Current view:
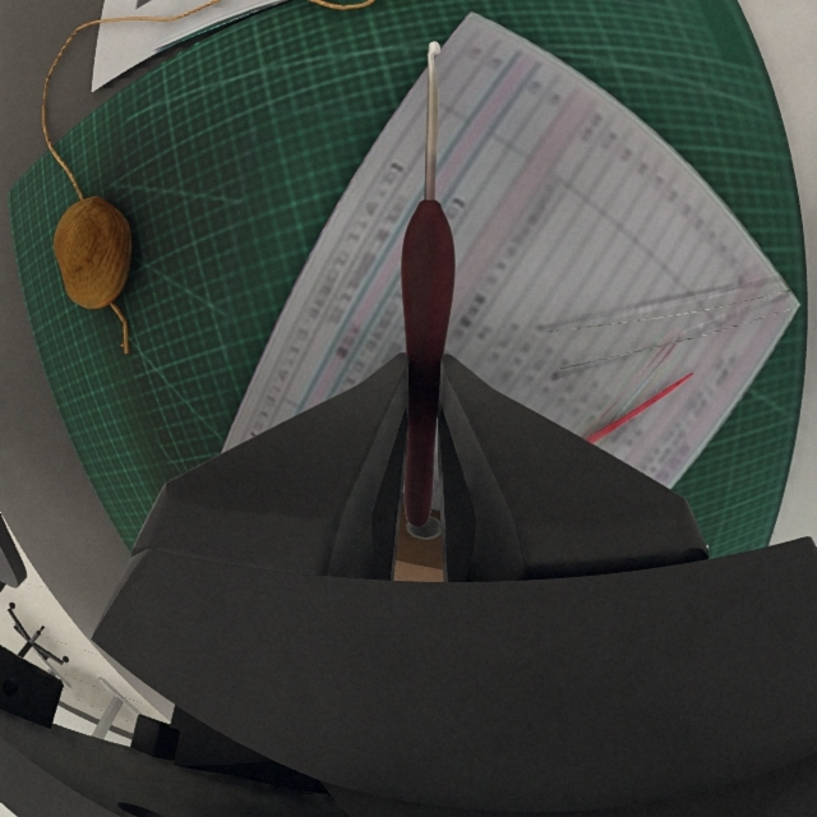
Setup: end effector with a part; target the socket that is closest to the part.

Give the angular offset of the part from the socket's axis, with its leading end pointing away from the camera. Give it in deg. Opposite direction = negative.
-2.3
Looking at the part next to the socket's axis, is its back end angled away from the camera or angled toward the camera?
away
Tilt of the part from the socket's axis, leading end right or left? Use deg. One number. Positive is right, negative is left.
-0.2
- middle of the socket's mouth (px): (424, 527)
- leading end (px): (417, 523)
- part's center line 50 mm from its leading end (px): (423, 400)
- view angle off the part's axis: 38.7°
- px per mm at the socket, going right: 2.9
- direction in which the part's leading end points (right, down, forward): [-0.02, 0.82, 0.57]
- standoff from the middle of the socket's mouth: 2.3 mm
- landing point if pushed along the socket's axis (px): (417, 527)
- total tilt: 2.3°
